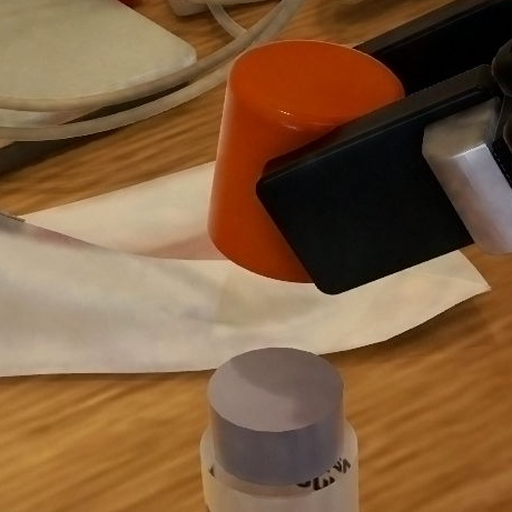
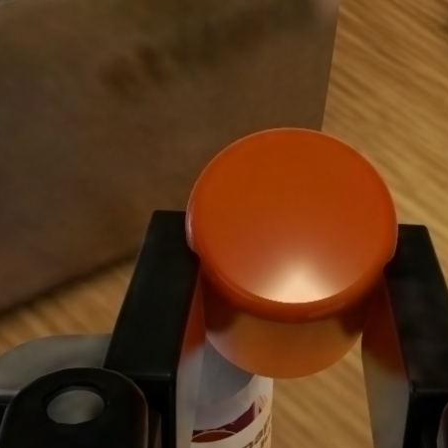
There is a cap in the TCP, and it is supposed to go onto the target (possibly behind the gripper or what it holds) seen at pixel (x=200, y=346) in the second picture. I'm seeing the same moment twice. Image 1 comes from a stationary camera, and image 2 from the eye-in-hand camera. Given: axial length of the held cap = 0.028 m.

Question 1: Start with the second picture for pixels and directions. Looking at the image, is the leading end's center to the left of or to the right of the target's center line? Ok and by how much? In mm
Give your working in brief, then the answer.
Leading end at (282, 292), target at (200, 346)
Gap along the axis ≈ 20.1 mm
Pushed straight on, it lands at (279, 350)
Its miss has a component of 78.6 px to the right
Scale that way ≈ 5.91 px/mm
Offset = 78.6 / 5.91 = 13.3 mm
So: Right, 13.3 mm

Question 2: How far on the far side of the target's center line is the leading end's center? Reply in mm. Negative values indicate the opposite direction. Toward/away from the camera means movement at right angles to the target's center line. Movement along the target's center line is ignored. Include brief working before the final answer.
The second picture: leading end at (282, 292), target at (200, 346)
The first picture: leading end at (291, 234), target at (275, 388)
Let g be the gap along the axis, d the offset away from the second picture's camera, and s the offset to the right in the second picture
s ≈ 13.3 mm
In the second picture it looks 6.4 mm out along the axis: 0.44 g + 0.89 d - 0.09 s = 6.4
In the first picture it looks 23.8 mm out along the axis: 0.79 g + 0.11 d + 0.61 s = 23.8
Solving: g = 20.0 mm, d = -1.4 mm
So: -1.4

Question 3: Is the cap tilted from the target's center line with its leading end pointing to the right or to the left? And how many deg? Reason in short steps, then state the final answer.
Leading end at (282, 292)
20 mm back along its center line: (290, 241)
If it were straight, that would be at (287, 217)
The difference has a component of 1.5 px to the right
At about 7.65 px/mm, that's 1.5 / 7.65 = 0.2 mm
Its rear end leans asin(0.2 / 20) = 1° that way, so its leading end points to the left
So: Left, 1°

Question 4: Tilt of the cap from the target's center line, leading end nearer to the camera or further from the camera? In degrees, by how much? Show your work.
Leading end at (282, 292)
20 mm back along its center line: (290, 241)
If it were straight, that would be at (287, 217)
The difference has a component of 22.9 px nearer to the camera
At about 6.4 px/mm, that's 22.9 / 6.4 = 3.6 mm
Its rear end leans asin(3.6 / 20) = 10° that way, so its leading end points further from the camera
So: Further, 10°
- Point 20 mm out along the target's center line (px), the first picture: (269, 283)
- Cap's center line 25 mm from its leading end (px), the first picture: (316, 95)
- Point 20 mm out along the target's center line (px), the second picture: (194, 287)
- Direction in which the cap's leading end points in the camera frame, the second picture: [-0.07, 0.42, 0.91]
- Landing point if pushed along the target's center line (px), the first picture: (295, 338)

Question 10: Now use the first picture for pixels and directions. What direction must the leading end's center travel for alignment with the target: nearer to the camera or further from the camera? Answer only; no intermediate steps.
Nearer
